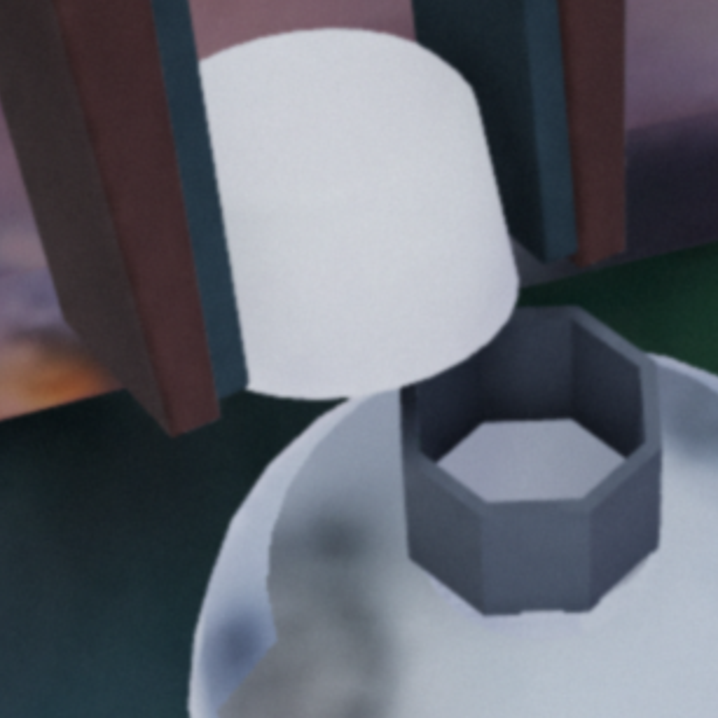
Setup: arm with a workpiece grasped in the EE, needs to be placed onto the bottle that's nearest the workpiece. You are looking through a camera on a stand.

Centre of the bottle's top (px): (530, 407)
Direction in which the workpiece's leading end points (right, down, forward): [0.09, 0.80, 0.60]
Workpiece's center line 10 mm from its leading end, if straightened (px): (344, 224)
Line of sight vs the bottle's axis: 37°
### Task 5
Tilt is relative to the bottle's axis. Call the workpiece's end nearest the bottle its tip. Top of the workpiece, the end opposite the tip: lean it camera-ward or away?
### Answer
Camera-ward
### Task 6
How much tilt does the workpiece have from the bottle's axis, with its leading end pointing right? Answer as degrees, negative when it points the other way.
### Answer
5
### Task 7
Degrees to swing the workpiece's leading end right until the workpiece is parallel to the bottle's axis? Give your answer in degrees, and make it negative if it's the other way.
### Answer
-5
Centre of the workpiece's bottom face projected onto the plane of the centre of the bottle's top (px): (356, 363)
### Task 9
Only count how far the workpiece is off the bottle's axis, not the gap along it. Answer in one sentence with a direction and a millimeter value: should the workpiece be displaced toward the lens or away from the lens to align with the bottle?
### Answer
It should be displaced 5.6 mm toward the lens.
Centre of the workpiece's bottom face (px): (351, 302)
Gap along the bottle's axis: 8.3 mm
